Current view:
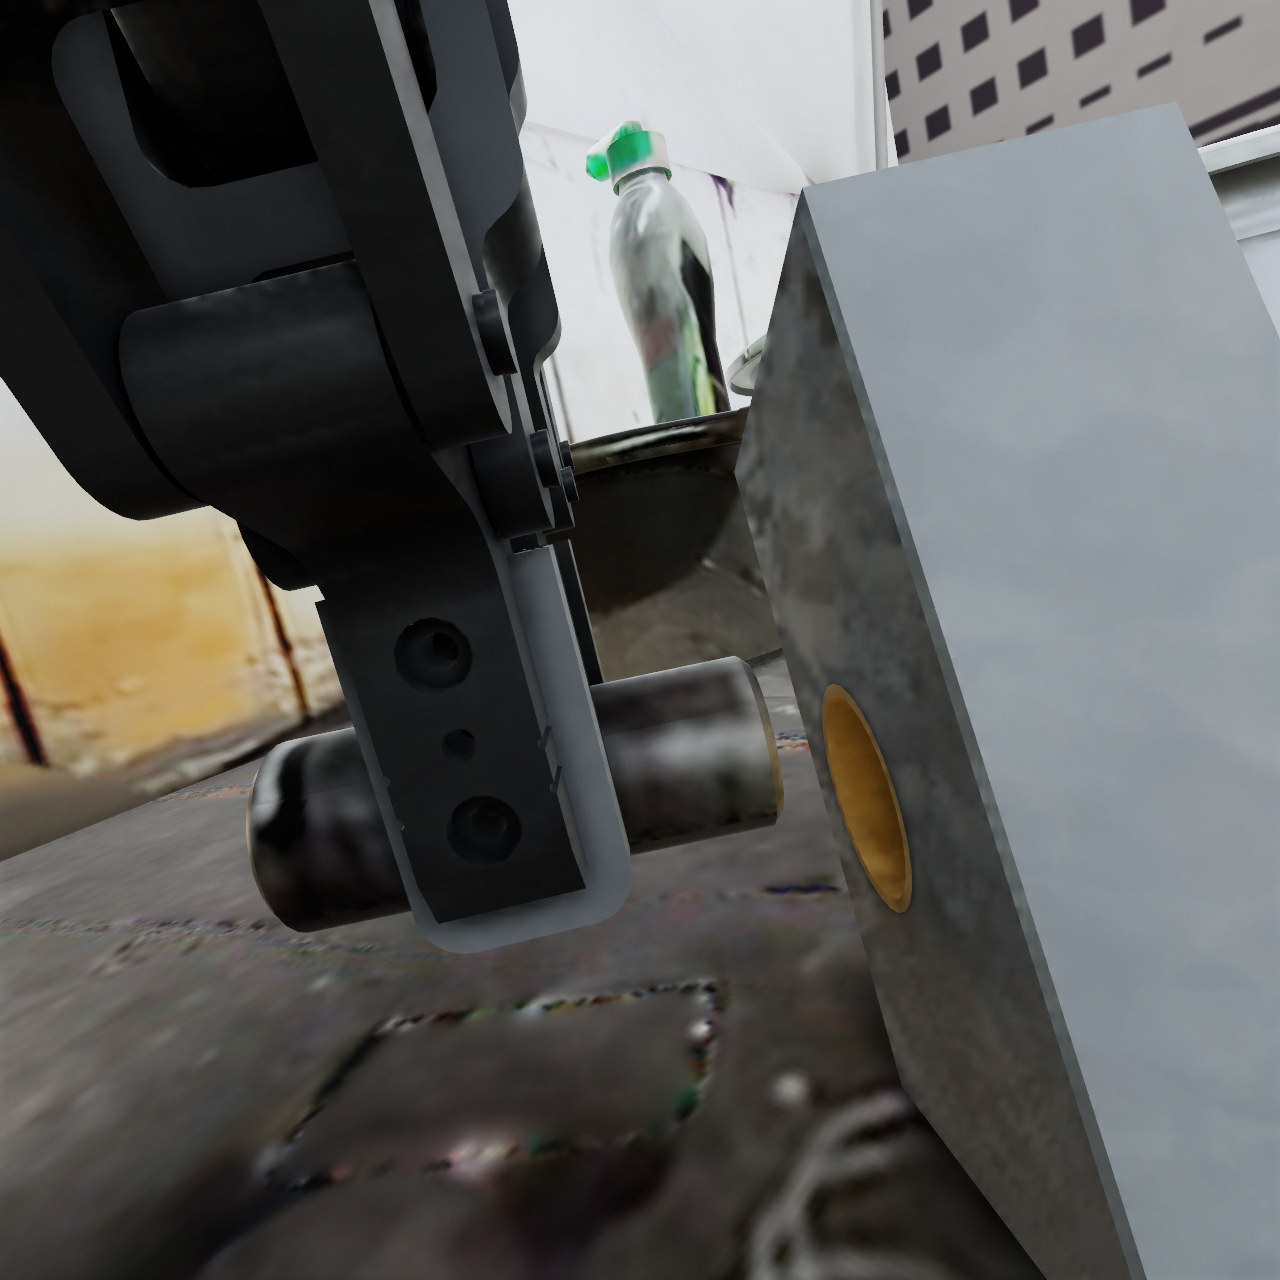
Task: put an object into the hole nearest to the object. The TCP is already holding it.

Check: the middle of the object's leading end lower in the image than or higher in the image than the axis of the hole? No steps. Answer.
higher
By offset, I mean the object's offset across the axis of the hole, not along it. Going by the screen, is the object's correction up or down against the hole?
The correction is down on the screen.
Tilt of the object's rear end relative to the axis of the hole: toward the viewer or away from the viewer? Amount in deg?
0°
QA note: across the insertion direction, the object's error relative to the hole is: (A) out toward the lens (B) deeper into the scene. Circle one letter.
B
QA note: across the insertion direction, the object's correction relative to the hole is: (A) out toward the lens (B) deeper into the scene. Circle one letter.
A
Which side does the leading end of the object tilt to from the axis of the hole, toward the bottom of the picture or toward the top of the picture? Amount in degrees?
1° down
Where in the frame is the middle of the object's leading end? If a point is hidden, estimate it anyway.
(762,737)
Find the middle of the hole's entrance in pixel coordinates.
(861,794)
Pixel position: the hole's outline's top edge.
(832,696)
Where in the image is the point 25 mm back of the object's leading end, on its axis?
(563,778)
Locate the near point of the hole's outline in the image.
(891,794)
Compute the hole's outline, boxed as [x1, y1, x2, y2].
[826, 696, 905, 899]
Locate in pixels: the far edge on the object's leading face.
(752,743)
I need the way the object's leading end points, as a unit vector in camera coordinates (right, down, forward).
[0.98, -0.20, 0.01]
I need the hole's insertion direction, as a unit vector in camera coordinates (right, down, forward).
[0.97, -0.23, 0.01]
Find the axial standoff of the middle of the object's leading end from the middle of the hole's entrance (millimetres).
7.7
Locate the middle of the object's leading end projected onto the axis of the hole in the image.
(792,810)
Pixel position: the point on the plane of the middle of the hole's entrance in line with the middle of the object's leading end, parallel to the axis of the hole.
(823,722)
